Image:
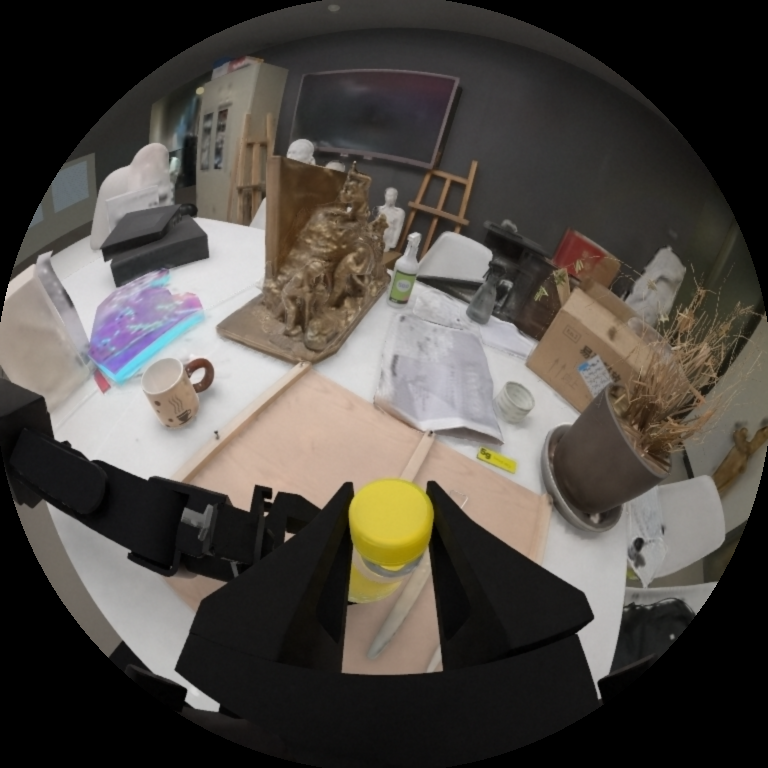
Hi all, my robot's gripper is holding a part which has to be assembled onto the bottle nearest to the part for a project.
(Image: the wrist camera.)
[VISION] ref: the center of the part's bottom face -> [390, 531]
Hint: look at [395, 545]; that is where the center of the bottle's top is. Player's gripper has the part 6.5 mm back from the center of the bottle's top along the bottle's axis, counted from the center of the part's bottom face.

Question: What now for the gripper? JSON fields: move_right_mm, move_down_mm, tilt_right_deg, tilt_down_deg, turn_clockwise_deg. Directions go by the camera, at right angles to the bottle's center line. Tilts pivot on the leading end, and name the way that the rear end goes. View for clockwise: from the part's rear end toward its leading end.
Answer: {"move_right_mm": 3.3, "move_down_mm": 4.7, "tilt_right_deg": 12, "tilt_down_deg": 16, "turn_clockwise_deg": 0}
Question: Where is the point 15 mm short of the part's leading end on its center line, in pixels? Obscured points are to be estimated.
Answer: [391, 512]
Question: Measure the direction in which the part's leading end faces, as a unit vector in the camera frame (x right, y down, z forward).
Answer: [0.01, 0.86, 0.51]
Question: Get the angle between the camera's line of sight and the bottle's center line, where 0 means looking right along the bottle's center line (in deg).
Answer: 17°
